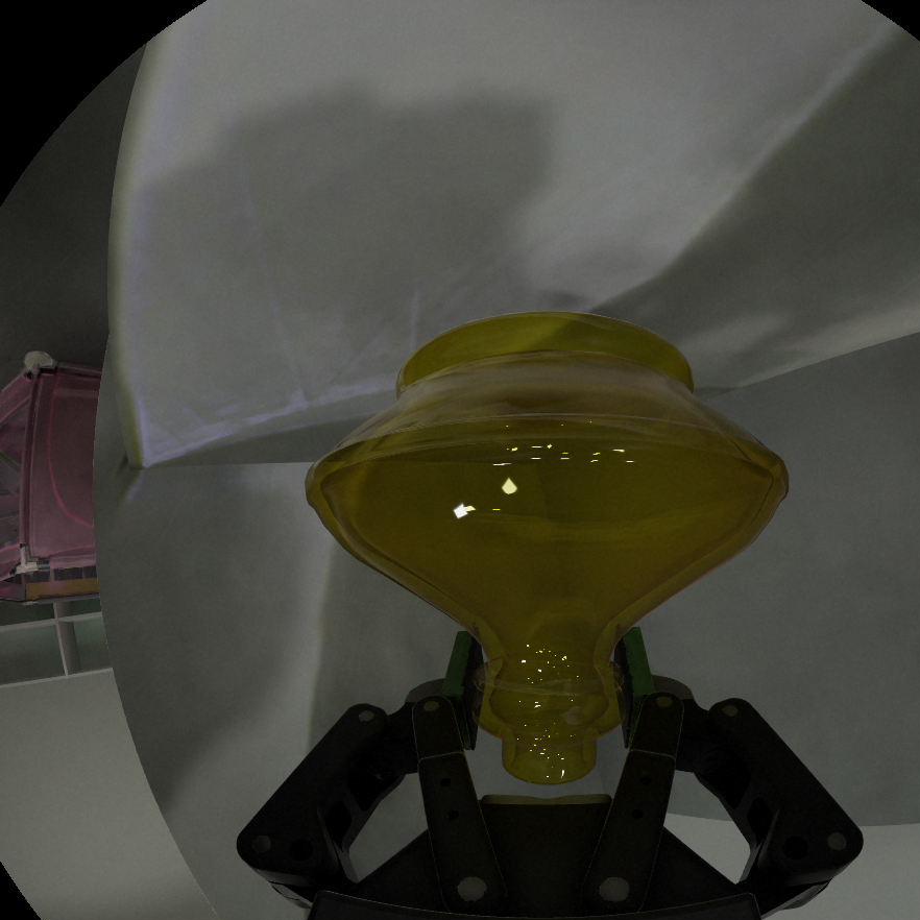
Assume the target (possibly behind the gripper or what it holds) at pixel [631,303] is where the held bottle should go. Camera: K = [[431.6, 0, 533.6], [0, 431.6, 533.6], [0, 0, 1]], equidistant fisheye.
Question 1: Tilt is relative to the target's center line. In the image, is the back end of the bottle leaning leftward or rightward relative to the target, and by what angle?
Leftward, 11°
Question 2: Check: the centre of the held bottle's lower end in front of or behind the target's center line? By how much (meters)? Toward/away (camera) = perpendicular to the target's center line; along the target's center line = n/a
0.0076 m behind
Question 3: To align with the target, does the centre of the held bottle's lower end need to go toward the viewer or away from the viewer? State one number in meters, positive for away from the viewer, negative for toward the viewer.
-0.0076
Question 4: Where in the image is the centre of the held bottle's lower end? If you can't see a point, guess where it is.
[544, 382]
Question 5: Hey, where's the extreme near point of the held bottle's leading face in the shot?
[500, 310]
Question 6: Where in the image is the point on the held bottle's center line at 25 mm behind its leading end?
[546, 453]
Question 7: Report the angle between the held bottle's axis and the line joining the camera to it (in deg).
68
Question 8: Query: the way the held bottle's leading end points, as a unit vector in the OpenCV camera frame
[-0.01, -1.00, 0.04]
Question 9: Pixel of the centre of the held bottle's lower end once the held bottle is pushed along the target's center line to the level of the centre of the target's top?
[534, 340]
